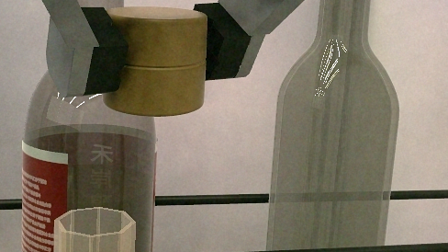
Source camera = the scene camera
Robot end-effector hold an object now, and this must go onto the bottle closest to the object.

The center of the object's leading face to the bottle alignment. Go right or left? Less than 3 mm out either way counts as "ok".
left
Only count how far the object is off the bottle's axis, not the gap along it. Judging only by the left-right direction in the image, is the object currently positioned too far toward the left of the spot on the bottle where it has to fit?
No
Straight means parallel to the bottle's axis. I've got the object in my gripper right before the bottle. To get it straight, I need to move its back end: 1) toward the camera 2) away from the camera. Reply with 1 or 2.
2
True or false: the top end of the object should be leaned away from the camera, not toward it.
True
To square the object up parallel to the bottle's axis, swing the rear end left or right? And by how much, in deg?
right, 1°
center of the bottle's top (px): (95, 221)
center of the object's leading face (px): (153, 102)
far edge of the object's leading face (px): (151, 89)
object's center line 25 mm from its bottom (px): (155, 15)
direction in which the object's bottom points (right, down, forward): [-0.04, 0.96, 0.28]
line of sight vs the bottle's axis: 68°
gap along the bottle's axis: 36.5 mm
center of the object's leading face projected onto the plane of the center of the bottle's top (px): (148, 221)
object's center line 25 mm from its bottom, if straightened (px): (156, 15)
